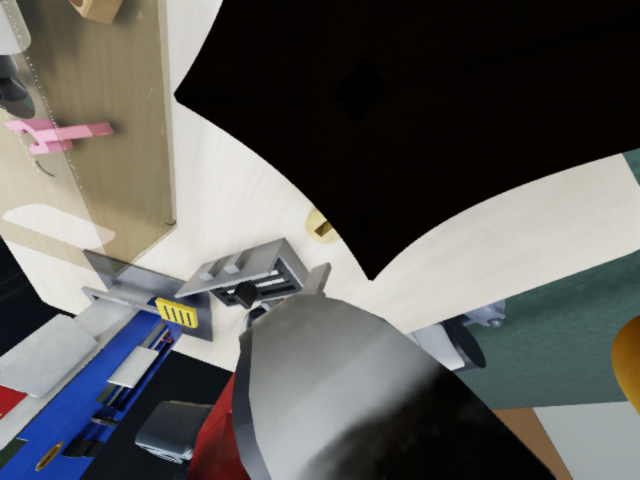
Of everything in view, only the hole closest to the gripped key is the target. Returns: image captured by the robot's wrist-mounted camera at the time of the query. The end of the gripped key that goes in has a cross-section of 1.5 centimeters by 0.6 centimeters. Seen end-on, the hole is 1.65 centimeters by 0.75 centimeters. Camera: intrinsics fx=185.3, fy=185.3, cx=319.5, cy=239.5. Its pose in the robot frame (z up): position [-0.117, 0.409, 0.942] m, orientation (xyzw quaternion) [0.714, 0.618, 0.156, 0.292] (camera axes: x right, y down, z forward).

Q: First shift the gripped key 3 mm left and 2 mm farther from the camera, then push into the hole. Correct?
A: No. Swing the gripped key's back end 10 degrees right, pivoting on its leading end. Turn it 8 degrees counterclockwise, as seen from its back end. Then make that move, and guide it straight in.
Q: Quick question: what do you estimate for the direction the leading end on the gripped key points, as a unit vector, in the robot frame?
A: [0.03, 0.17, -0.98]
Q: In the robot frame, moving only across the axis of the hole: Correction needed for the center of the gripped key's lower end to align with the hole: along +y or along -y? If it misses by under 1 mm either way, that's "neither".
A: -y
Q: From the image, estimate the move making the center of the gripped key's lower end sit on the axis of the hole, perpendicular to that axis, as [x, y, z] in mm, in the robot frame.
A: [0.5, -3.5, 0.0]
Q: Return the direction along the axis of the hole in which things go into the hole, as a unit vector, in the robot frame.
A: [0.00, 0.00, -1.00]
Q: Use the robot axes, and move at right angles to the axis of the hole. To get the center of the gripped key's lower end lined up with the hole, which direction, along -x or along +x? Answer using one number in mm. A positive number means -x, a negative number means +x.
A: 0
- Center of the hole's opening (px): [325, 227]
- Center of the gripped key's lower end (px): [323, 264]
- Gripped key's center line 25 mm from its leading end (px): [306, 302]
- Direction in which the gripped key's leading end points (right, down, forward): [0.31, -0.59, 0.75]
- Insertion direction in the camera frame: [0.14, -0.61, 0.78]
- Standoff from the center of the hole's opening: 38 mm
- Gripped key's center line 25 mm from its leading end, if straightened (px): [316, 304]
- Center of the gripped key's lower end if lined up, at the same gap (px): [317, 265]
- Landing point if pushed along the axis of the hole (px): [329, 226]
